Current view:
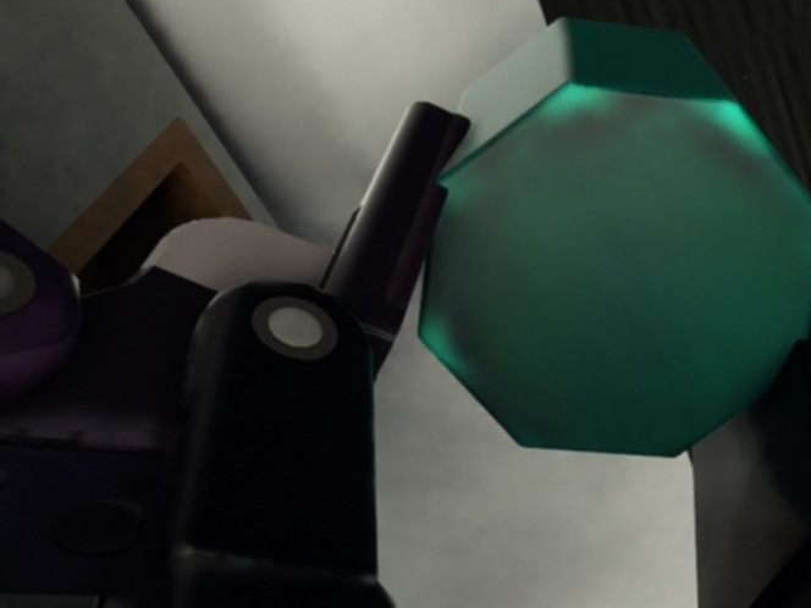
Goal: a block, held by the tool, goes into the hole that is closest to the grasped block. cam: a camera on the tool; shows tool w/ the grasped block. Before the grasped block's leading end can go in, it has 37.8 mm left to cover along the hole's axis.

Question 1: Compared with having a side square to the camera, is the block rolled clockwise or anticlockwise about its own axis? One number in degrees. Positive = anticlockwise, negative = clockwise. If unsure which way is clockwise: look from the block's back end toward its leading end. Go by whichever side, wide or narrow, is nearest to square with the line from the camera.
17

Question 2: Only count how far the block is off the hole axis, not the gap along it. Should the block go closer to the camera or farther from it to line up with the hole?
Closer

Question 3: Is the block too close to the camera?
No.

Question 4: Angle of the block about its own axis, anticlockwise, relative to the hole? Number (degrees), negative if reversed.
-8

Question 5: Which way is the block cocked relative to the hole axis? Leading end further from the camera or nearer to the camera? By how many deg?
Nearer, 9°

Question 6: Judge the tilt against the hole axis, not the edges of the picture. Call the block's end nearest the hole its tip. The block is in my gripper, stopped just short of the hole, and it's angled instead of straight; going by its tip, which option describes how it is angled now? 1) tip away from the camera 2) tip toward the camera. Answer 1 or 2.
2

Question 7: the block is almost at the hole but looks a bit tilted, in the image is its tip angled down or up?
its tip is angled down.

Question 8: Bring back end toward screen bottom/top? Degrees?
Toward screen bottom, 22°
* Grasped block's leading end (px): [480, 310]
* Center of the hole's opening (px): [189, 379]
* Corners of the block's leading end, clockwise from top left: [444, 194], [533, 297], [529, 461], [406, 327]
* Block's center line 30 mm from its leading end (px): [691, 153]
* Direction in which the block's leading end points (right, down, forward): [-0.79, 0.60, 0.11]
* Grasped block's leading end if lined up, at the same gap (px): [460, 311]
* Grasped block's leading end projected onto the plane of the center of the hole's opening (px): [217, 376]
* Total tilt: 23°
